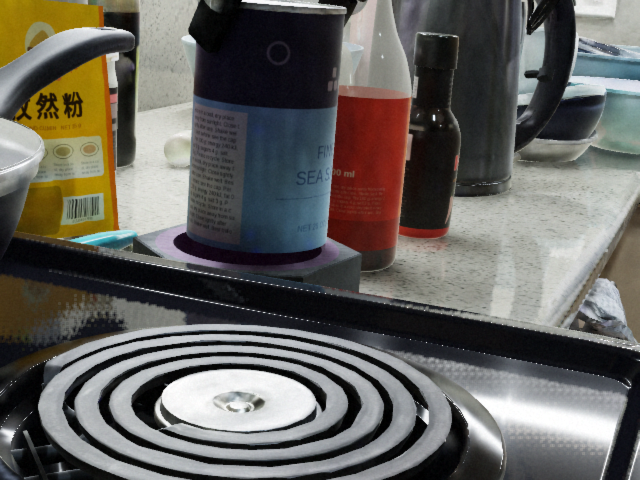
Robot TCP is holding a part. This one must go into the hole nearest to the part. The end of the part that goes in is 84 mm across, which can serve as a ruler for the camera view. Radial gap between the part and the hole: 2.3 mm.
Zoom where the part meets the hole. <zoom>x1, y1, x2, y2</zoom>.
<zoom>60, 10, 440, 390</zoom>
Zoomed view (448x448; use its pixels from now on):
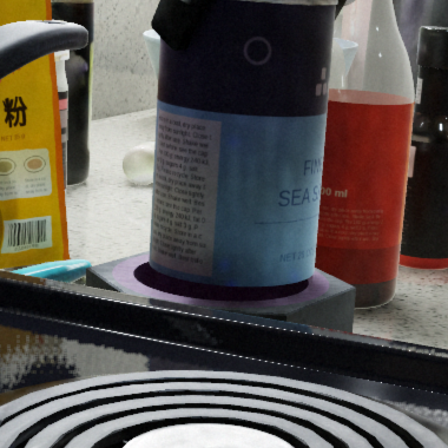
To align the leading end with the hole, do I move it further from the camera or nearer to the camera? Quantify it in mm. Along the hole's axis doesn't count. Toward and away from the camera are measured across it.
Unclear from this view: probably between 5.0 mm nearer and 5.0 mm further. I'd look again from closer, or from another side.
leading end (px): (231, 265)
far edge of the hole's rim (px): (223, 255)
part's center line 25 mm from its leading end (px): (234, 217)
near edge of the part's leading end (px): (230, 286)
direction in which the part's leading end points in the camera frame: [-0.07, 0.97, 0.24]
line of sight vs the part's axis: 76°
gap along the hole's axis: 5.8 mm
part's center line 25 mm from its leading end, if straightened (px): (234, 217)
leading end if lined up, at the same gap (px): (222, 265)
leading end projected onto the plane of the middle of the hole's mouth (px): (231, 276)
